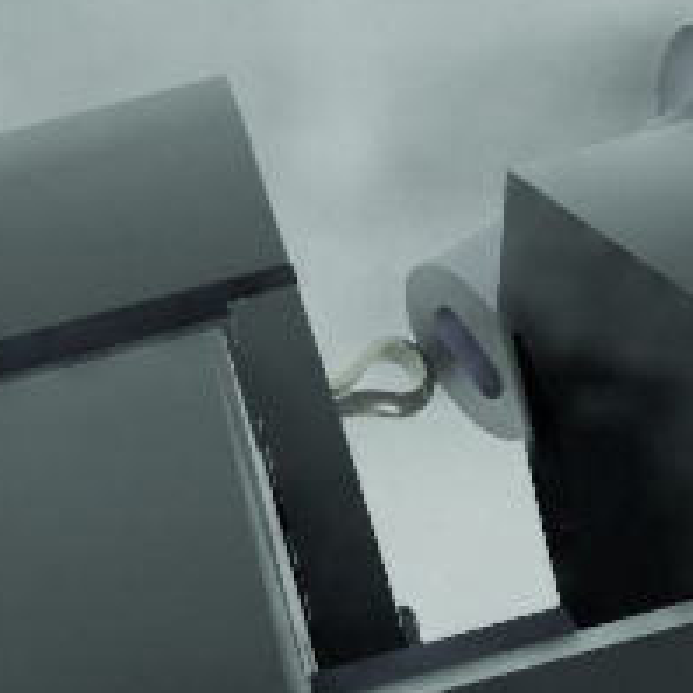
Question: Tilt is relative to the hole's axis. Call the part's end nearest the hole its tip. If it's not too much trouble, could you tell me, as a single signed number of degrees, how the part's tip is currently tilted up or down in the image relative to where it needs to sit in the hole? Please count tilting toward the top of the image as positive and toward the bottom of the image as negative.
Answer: -10°
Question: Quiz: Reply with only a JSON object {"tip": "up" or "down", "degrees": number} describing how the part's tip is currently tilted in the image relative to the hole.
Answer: {"tip": "down", "degrees": 10}
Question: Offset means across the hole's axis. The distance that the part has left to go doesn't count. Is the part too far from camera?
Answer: Yes
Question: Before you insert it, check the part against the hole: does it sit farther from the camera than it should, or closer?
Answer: Farther
